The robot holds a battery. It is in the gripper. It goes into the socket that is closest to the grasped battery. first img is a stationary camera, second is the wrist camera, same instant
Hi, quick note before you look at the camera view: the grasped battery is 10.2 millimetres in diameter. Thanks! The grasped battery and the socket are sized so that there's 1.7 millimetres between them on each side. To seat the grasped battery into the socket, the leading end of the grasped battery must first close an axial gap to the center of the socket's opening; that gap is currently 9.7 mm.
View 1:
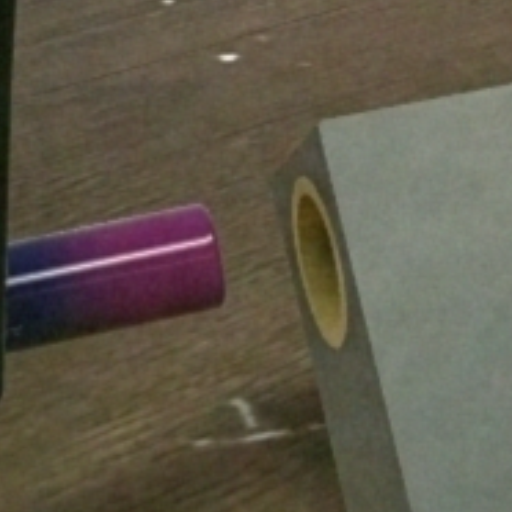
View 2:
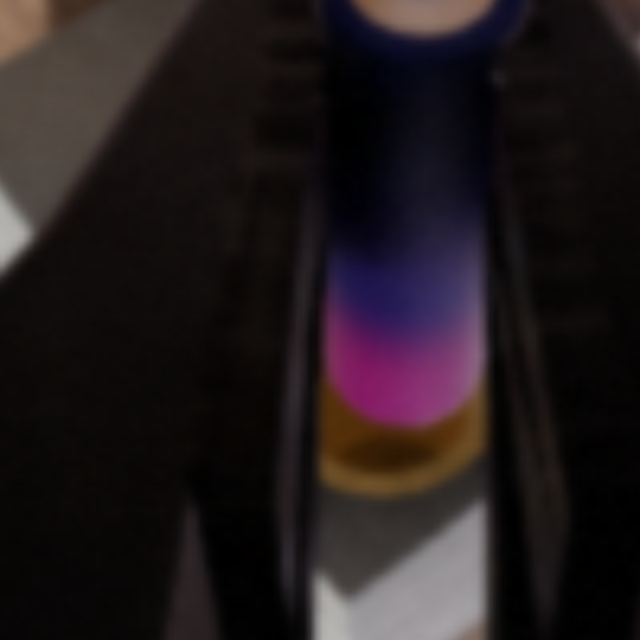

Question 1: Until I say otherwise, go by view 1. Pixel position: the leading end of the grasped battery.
[216, 254]
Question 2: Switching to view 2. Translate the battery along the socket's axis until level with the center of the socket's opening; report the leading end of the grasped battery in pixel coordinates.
[404, 415]
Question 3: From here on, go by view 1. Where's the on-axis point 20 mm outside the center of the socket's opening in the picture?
[115, 305]
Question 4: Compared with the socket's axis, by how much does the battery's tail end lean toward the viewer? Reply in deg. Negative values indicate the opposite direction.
-1
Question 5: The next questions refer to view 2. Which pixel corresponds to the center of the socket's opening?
[382, 386]
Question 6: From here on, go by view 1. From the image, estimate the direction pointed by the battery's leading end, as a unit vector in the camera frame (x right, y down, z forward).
[0.95, -0.18, 0.25]
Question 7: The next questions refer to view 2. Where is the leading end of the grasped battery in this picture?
[404, 361]
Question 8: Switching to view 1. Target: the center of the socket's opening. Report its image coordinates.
[318, 262]
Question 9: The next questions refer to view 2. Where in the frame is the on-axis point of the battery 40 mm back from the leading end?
[420, 15]
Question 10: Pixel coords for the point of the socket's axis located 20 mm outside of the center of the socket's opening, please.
[379, 261]
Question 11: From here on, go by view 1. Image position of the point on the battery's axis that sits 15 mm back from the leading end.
[60, 287]
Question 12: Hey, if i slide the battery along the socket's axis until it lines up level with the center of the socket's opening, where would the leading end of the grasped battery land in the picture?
[312, 234]
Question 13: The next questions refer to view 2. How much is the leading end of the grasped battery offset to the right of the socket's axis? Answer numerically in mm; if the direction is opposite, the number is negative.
1.5
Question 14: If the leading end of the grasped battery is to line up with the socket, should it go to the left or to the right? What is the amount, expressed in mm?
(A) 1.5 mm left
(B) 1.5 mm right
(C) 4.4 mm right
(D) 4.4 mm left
A
